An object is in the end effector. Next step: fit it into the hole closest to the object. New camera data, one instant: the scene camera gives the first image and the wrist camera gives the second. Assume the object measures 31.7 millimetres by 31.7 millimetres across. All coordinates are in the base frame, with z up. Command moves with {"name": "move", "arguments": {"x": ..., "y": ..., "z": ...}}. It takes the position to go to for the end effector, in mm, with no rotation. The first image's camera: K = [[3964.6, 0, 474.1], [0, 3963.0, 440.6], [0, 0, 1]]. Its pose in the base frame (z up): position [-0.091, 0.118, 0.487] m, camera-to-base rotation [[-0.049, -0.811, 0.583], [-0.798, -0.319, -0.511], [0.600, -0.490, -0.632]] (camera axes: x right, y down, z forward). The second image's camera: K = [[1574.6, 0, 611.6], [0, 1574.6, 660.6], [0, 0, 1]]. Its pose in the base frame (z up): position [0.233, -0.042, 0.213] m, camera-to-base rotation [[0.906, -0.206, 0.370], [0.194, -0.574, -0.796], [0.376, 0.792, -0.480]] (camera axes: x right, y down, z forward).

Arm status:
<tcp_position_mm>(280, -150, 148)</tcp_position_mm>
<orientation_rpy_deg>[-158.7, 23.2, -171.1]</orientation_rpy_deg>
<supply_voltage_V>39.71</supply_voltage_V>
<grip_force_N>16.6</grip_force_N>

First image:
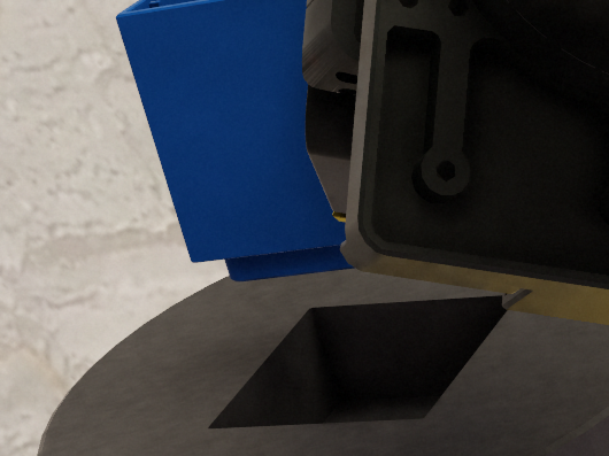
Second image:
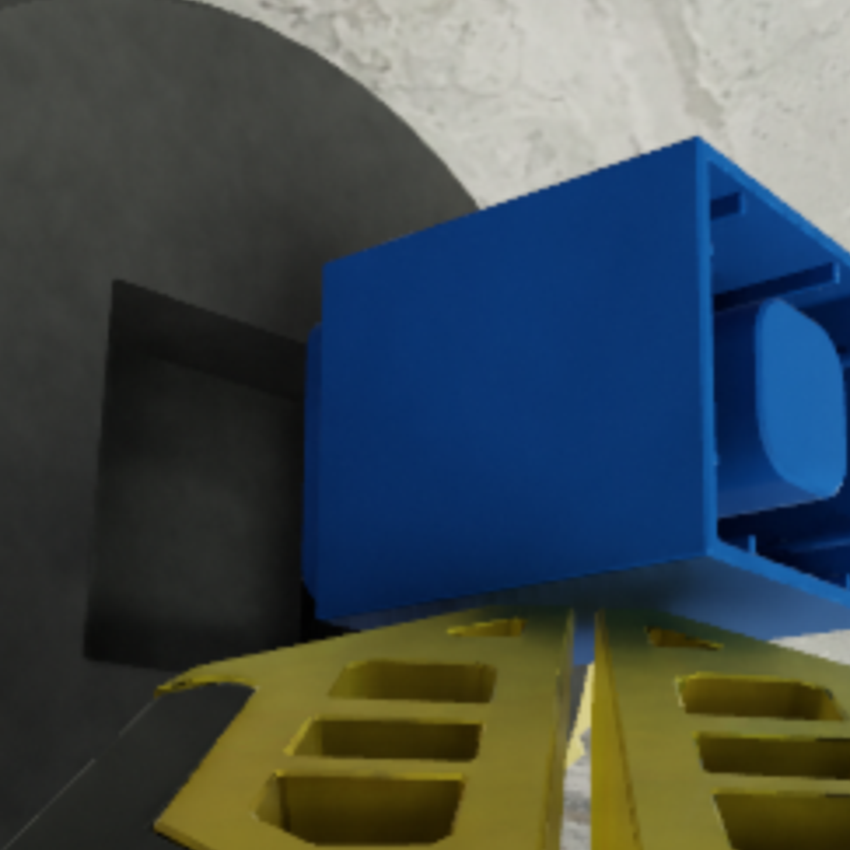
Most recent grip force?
16.6 N
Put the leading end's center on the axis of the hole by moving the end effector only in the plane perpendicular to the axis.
{"name": "move", "arguments": {"x": 278, "y": -148, "z": 147}}
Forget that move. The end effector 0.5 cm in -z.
{"name": "move", "arguments": {"x": 280, "y": -150, "z": 143}}
